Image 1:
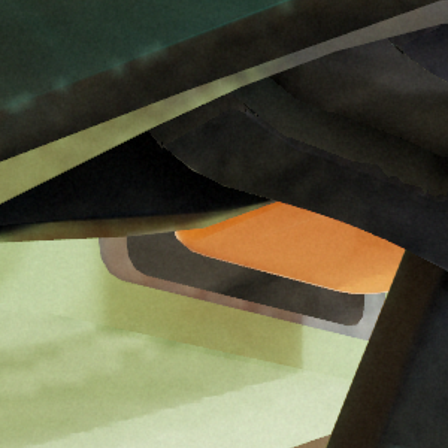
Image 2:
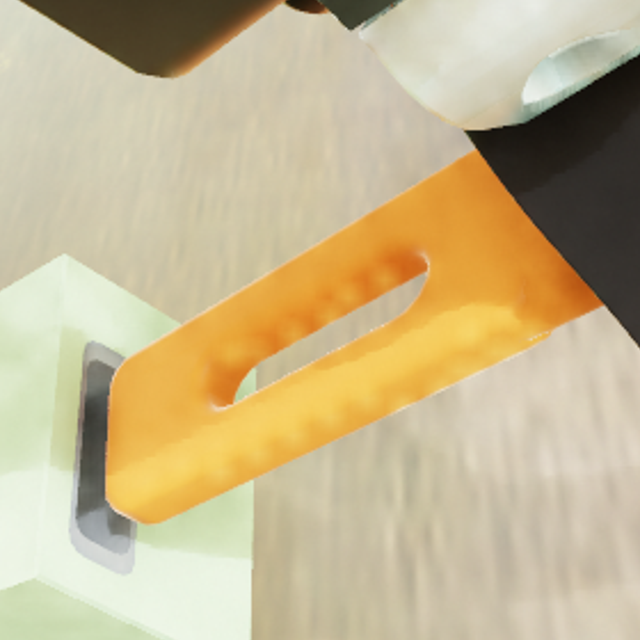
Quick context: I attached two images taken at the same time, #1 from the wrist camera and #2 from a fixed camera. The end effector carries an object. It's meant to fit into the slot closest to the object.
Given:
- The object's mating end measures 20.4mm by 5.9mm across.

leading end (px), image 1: [267, 241]
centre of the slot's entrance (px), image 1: [252, 250]
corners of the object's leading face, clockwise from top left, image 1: [165, 174], [363, 232], [361, 304], [159, 251]
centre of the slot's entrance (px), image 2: [108, 455]
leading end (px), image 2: [121, 450]
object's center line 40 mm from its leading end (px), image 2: [441, 275]
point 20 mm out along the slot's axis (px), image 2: [255, 390]
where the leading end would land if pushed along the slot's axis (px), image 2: [110, 455]
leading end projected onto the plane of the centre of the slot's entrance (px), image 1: [252, 247]
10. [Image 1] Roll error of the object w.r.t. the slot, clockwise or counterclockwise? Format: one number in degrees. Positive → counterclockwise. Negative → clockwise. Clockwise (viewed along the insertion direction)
-1
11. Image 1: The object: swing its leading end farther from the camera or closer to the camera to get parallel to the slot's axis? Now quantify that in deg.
closer, 4°
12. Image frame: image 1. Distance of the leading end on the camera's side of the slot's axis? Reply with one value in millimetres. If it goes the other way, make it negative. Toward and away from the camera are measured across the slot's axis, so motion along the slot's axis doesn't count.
0.0
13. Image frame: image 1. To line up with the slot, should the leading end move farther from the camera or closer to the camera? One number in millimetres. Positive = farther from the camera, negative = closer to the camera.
0.0
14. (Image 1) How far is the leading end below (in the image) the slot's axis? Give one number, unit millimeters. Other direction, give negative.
-0.2
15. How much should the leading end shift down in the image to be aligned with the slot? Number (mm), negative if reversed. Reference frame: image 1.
+0.2
